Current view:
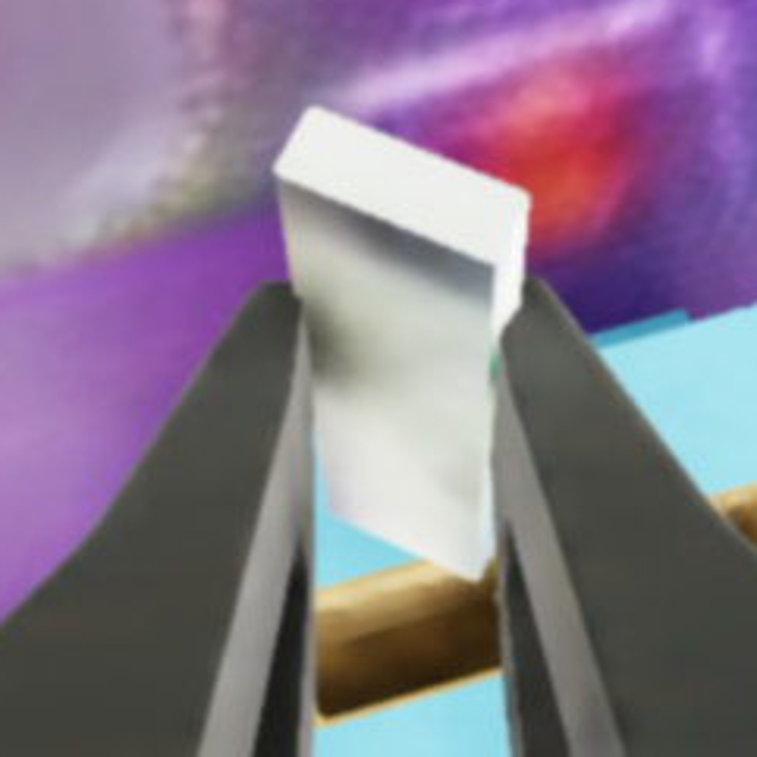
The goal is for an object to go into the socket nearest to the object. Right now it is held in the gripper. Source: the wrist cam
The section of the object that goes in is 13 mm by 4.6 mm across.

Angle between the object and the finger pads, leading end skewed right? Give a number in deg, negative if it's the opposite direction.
0
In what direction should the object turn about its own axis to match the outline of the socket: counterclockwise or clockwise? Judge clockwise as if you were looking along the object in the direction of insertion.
counterclockwise
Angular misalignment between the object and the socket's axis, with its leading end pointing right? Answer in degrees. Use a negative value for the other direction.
-1
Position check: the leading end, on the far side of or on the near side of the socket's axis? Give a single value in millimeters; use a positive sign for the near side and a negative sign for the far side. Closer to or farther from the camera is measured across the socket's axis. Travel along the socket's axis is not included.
-3.3
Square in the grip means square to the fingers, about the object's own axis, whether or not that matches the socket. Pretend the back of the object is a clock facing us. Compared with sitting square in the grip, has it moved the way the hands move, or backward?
It has moved the way the hands move, 27°.
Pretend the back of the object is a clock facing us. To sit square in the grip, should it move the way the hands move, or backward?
It should move backward, 27°.
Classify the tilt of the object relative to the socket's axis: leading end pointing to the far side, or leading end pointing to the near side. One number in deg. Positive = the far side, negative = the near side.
1
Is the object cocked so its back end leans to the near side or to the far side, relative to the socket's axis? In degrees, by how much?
near side, 1°
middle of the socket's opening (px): (410, 630)
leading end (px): (412, 520)
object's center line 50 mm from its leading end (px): (404, 226)
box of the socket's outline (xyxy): [290, 544, 533, 721]
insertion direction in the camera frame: [0.04, 0.57, 0.82]
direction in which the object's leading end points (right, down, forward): [0.02, 0.56, 0.83]
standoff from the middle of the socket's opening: 17.7 mm
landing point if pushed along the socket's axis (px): (417, 590)
